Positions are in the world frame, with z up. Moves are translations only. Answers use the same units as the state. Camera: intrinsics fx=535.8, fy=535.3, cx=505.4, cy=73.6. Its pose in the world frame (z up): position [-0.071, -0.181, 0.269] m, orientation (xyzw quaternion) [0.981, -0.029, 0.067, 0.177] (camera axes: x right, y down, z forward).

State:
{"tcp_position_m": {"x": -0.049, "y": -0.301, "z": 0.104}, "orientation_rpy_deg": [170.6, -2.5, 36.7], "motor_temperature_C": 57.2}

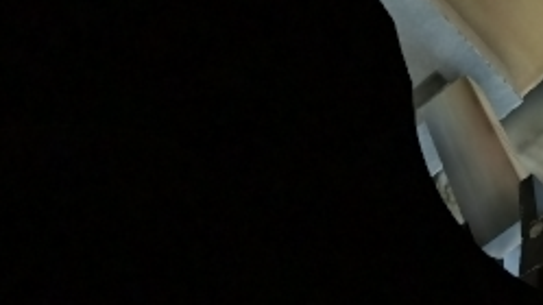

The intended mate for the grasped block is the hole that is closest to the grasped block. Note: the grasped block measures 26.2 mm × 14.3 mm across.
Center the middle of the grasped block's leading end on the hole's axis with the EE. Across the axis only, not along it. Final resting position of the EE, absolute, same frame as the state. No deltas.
{"x": -0.061, "y": -0.302, "z": 0.104}

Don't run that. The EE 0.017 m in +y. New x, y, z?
{"x": -0.049, "y": -0.284, "z": 0.104}
